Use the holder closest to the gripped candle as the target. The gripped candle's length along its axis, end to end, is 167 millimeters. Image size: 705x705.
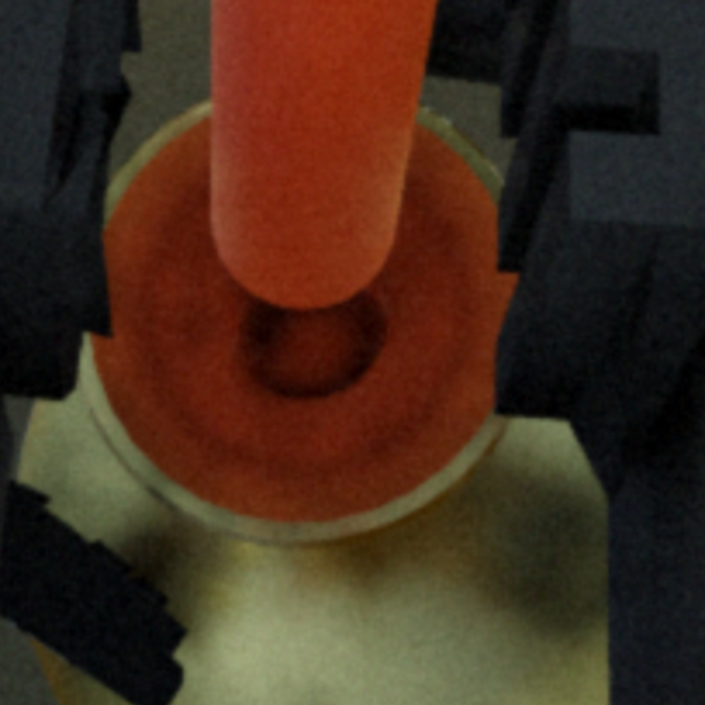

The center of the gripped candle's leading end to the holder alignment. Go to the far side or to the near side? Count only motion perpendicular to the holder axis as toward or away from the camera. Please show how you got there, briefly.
Lower end at x=303, y=223, holder at x=302, y=296
Gap along the axis ≈ 26.9 mm
Pushed straight in, it lands at x=327, y=341
Its miss has a component of 50.1 px to the near side
Scale that way ≈ 13.56 px/mm
Offset = 50.1 / 13.56 = 3.7 mm
Final answer: far side
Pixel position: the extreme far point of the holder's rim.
x=261, y=103
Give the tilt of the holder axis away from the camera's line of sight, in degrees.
17 degrees
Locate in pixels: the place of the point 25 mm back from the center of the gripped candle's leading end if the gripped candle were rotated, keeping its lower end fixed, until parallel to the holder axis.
x=272, y=74
